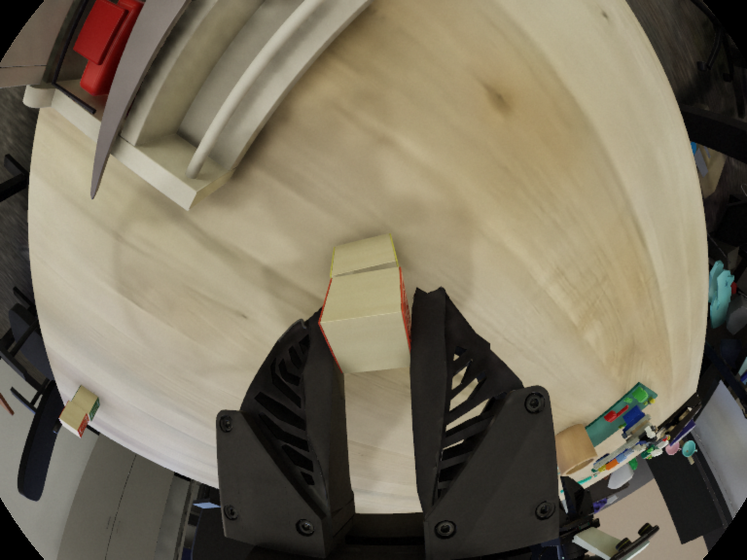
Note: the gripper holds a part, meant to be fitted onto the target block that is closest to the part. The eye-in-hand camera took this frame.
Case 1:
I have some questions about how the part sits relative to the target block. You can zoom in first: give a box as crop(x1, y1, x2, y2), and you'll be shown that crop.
crop(290, 230, 420, 360)
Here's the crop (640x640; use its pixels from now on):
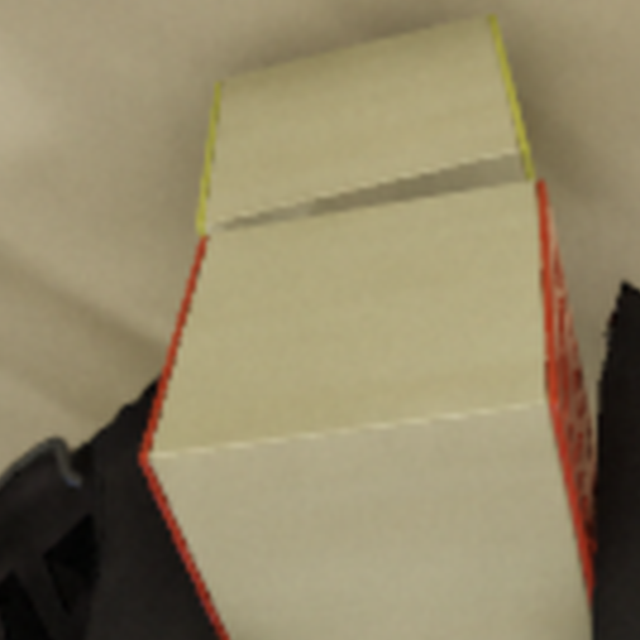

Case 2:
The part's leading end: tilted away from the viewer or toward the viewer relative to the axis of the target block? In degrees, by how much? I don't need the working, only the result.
toward, 1°

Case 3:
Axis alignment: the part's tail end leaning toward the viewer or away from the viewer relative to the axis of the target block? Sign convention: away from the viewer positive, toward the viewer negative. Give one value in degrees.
1

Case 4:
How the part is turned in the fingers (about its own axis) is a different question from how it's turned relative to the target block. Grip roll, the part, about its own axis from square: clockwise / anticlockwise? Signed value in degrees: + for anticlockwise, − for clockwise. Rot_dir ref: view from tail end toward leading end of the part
0

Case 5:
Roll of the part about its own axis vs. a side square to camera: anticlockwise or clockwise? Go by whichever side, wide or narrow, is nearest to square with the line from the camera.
anticlockwise

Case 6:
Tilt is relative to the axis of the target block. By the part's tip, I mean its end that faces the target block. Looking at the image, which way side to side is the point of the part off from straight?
Right

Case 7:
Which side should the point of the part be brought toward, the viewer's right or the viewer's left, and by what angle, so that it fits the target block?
The viewer's left, 6°

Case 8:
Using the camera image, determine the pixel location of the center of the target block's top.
(399, 318)

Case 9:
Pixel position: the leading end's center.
(406, 339)

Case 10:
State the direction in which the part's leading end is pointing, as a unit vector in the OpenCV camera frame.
[0.04, -0.56, 0.83]

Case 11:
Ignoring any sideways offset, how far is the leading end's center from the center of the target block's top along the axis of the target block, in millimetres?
4 mm

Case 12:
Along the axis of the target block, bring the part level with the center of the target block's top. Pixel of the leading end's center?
(404, 314)

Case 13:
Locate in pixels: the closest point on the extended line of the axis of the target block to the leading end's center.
(401, 343)
